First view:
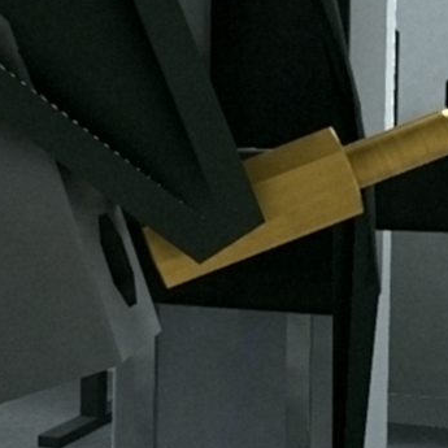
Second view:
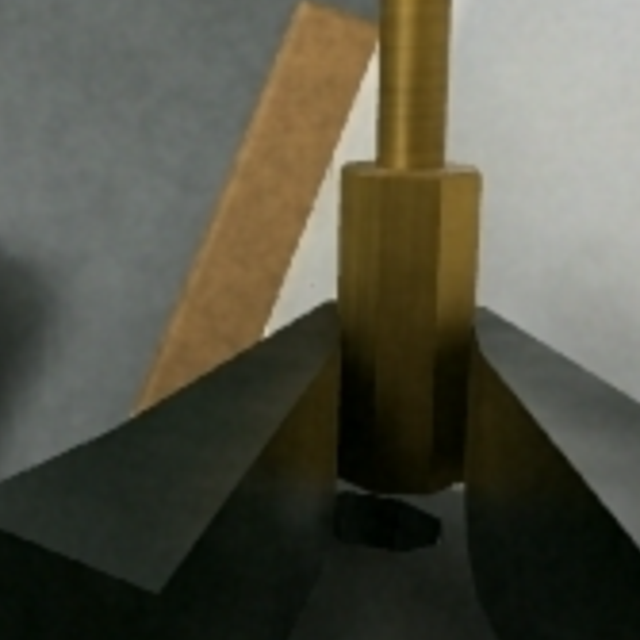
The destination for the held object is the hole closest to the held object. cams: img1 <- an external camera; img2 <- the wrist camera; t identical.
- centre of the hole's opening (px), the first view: (117, 259)
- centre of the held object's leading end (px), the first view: (150, 245)
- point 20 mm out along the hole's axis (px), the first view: (257, 212)
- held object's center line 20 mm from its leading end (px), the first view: (290, 191)
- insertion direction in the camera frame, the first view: [-0.94, 0.32, 0.13]
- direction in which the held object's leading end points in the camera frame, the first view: [-0.93, 0.36, 0.00]
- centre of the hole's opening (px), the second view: (373, 519)
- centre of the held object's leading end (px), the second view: (400, 471)
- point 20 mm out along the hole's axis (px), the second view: (409, 312)
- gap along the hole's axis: 5.2 mm
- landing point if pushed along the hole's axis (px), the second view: (390, 524)
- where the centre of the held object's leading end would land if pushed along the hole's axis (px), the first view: (114, 257)

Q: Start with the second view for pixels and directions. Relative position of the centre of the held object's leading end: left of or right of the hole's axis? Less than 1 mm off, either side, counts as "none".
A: right

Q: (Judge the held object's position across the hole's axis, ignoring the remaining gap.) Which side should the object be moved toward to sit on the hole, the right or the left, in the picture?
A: left

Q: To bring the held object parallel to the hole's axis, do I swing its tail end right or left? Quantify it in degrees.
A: 7 degrees right

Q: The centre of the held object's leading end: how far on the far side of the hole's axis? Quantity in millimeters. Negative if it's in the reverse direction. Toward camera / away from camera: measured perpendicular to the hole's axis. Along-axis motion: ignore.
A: -0.3

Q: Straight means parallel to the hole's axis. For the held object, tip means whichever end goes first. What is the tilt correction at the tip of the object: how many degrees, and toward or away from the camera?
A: 3° toward the camera

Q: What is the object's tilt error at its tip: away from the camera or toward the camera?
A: The tip is off by 3° away from the camera.

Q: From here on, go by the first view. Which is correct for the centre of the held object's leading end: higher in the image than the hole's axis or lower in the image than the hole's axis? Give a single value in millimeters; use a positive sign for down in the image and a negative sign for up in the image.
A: -0.4
